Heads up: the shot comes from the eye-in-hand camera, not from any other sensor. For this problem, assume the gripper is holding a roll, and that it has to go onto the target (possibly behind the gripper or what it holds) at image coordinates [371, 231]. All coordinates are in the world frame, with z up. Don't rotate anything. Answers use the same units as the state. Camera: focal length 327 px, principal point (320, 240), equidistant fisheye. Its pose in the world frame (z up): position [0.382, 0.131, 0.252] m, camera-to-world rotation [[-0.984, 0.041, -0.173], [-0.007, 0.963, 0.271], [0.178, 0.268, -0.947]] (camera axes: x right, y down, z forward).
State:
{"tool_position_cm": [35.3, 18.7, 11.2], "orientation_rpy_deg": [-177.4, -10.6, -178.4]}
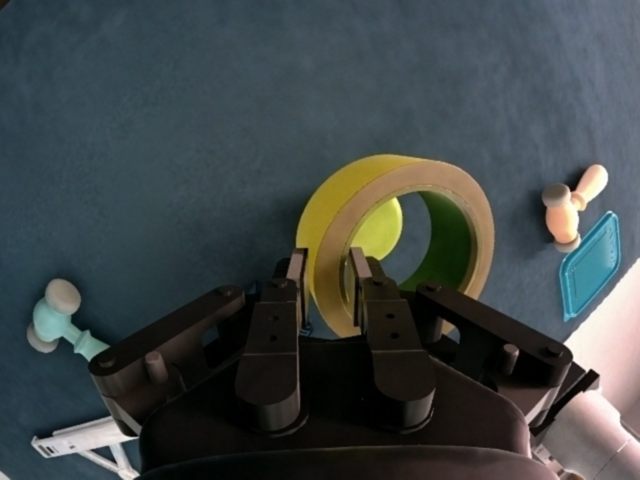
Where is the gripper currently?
[35.3, 18.7, 11.2]
